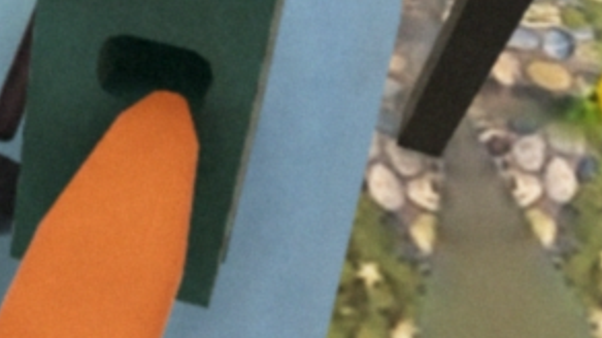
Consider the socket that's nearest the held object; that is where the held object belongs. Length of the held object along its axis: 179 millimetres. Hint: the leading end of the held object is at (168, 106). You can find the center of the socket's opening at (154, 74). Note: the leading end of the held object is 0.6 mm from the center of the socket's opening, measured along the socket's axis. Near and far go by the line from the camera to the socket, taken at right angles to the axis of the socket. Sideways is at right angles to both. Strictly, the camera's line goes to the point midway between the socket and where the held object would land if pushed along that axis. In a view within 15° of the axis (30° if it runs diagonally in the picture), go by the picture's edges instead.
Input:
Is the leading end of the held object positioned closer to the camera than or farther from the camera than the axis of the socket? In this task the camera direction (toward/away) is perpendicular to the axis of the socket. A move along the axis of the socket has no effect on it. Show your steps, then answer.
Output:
Leading end at (168, 106), socket at (154, 74)
Gap along the axis ≈ 0.6 mm
Pushed straight in, it lands at (169, 104)
Its miss has a component of 20.3 px farther from the camera
Scale that way ≈ 6.12 px/mm
Offset = 20.3 / 6.12 = 3.3 mm
Final answer: Farther
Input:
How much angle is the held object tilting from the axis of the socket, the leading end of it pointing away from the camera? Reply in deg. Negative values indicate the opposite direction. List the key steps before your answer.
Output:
Leading end at (168, 106)
30 mm back along its center line: (105, 263)
If it were straight, that would be at (107, 244)
The difference has a component of 19.3 px farther from the camera
At about 6.88 px/mm, that's 19.3 / 6.88 = 2.8 mm
Its rear end leans asin(2.8 / 30) = 5° that way, so its leading end points closer to the camera
Final answer: -5
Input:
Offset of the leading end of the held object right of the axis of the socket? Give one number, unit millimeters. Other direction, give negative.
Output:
3.6
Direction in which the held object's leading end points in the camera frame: [0.16, -0.49, 0.86]
